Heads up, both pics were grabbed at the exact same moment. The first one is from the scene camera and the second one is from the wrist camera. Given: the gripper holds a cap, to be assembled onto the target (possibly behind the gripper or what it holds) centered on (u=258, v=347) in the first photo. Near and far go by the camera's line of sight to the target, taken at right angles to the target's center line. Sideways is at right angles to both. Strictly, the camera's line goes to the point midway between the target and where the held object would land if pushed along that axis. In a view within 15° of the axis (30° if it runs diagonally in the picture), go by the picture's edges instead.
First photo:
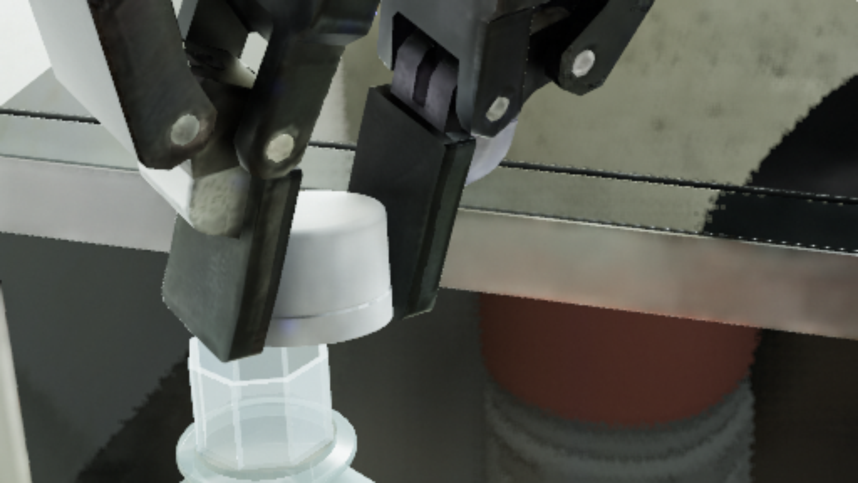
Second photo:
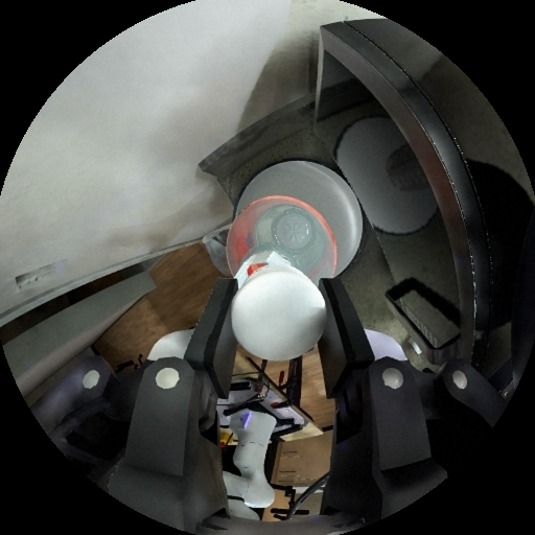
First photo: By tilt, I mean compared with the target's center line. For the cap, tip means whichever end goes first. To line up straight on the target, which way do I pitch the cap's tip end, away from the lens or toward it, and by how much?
Away from the lens, 13°
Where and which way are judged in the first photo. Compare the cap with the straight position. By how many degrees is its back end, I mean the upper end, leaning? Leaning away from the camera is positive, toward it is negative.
+13°
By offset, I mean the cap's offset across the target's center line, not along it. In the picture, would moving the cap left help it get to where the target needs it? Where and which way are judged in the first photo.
Yes
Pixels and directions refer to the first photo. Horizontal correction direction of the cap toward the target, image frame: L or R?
L
